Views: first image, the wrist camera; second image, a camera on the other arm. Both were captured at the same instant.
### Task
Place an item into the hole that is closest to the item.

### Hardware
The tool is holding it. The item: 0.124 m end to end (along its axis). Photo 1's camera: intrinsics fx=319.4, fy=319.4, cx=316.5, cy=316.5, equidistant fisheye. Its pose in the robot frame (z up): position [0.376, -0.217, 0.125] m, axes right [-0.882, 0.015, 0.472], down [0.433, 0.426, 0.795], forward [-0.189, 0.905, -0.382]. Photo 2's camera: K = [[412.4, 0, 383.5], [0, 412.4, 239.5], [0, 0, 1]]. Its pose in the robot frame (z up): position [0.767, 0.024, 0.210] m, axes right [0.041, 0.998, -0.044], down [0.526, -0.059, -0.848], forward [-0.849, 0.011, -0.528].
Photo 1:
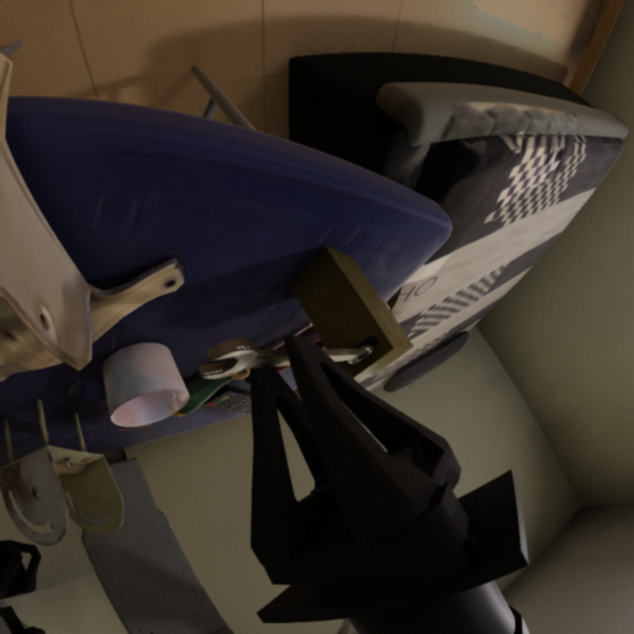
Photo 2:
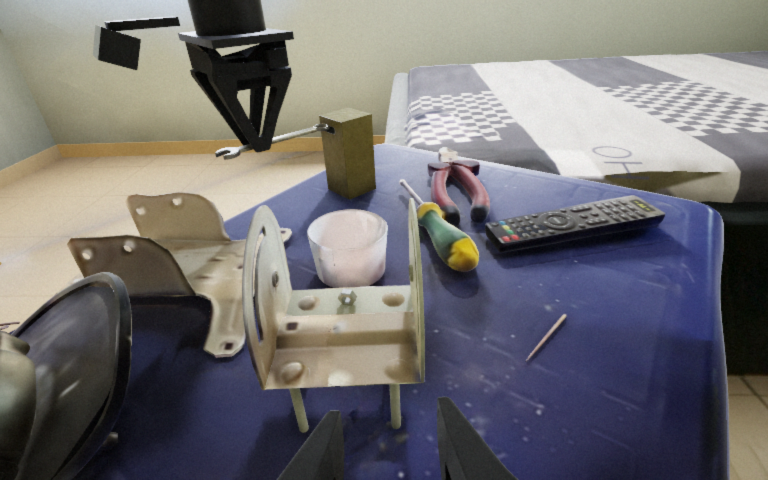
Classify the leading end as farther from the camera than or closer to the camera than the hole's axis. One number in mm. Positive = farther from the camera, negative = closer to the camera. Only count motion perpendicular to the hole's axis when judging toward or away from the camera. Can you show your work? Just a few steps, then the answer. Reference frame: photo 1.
Photo 1: leading end at (366, 353), hole at (363, 347)
Photo 2: leading end at (328, 125), hole at (328, 129)
Let g be the gap along the axis, d the offset away from photo 1's camera, and s the offset downward in photo 1
s ≈ 4.2 mm
In photo 1 it looks -1.3 mm out along the axis: 0.44 g + 0.9 d - 0.02 s = -1.3
In photo 2 it looks -0.5 mm out along the axis: 0.85 g - 0.34 d - 0.4 s = -0.5
Solving: g = 0.7 mm, d = -1.7 mm
Answer: -1.7
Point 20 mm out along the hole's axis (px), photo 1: (348, 348)
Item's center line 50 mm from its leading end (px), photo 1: (324, 356)
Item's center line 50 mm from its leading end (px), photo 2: (287, 136)
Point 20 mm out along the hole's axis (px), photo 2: (313, 133)
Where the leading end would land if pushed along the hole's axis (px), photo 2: (328, 125)
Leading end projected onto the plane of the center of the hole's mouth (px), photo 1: (366, 353)
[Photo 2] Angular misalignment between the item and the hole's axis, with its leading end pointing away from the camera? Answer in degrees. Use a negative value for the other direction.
-1
